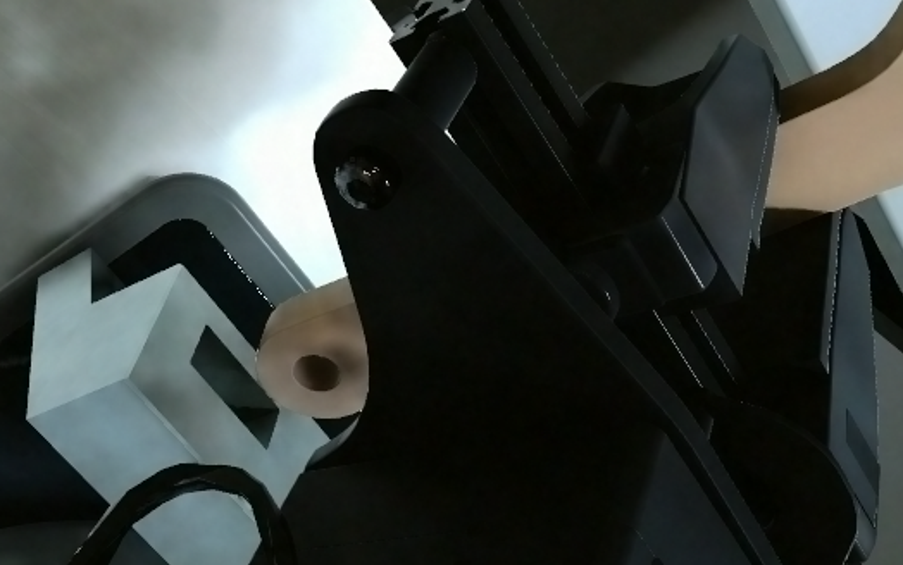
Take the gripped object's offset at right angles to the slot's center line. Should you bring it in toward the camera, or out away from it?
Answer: In toward the camera
